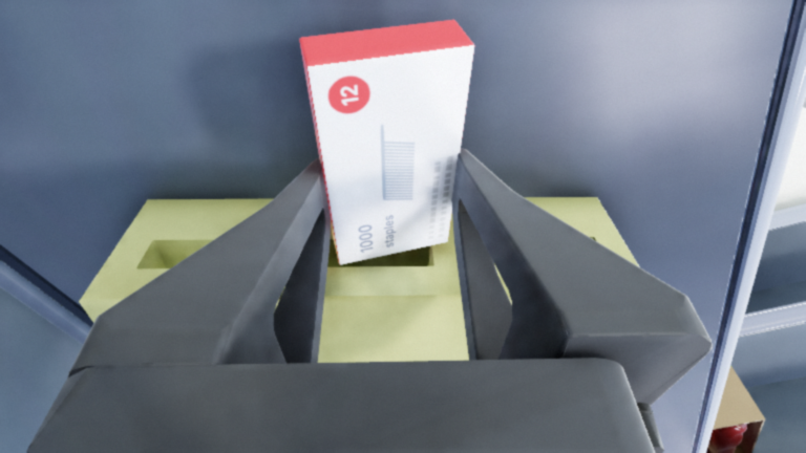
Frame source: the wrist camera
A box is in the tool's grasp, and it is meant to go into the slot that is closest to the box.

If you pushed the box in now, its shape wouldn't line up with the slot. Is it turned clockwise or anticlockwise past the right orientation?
It's turned anticlockwise past it.

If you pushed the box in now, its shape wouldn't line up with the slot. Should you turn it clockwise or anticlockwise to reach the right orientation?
Turn it clockwise.

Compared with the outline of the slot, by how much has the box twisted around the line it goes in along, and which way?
Anticlockwise, 14°.

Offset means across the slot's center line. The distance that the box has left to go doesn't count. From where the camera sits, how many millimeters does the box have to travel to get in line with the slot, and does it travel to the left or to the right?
4 mm, to the left

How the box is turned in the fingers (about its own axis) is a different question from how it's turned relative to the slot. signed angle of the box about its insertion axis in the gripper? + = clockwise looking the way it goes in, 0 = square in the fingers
-14°

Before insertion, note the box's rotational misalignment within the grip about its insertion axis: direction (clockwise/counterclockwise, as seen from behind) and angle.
Counterclockwise, 14°

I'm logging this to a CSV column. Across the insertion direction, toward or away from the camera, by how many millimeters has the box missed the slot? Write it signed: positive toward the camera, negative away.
-2

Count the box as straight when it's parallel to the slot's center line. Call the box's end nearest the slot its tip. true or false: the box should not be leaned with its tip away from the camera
true
